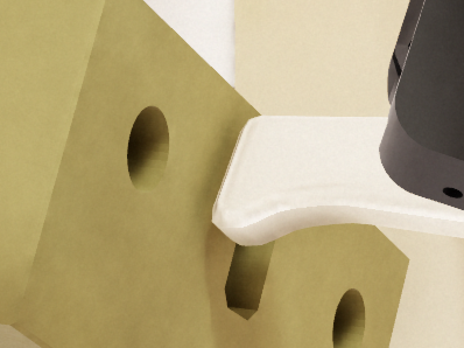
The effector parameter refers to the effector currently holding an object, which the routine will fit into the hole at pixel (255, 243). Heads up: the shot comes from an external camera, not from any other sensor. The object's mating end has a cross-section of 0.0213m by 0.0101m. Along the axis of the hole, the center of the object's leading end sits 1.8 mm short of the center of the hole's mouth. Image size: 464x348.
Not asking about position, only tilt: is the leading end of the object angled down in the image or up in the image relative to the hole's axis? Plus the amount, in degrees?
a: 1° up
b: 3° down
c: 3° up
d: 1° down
b
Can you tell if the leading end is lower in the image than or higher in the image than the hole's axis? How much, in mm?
9.8 mm higher
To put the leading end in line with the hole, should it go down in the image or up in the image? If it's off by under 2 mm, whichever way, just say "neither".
down
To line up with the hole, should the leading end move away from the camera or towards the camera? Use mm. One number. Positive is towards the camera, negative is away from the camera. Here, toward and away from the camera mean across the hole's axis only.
-13.2
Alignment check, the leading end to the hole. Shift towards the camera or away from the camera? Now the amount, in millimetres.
13.2 mm away
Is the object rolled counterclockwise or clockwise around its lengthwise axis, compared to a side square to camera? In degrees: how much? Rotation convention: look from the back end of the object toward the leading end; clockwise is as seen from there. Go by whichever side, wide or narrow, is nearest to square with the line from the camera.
30° clockwise
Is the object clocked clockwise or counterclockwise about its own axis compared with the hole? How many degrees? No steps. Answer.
10° clockwise
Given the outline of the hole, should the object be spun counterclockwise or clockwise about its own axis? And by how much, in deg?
10° counterclockwise
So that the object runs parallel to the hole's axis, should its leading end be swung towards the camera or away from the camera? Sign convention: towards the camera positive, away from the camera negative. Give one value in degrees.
6
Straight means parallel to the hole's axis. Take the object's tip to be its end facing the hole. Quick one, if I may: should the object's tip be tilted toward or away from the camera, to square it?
Toward
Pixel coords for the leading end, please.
(235, 179)
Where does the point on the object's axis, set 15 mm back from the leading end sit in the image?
(317, 182)
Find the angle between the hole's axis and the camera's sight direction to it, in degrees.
64
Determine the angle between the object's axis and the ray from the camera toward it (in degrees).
57
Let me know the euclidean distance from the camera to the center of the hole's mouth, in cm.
54.3 cm
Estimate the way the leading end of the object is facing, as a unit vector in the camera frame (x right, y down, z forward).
[-0.87, -0.02, 0.49]
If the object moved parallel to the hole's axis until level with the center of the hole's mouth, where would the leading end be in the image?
(225, 178)
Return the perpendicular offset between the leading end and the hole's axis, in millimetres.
16.5
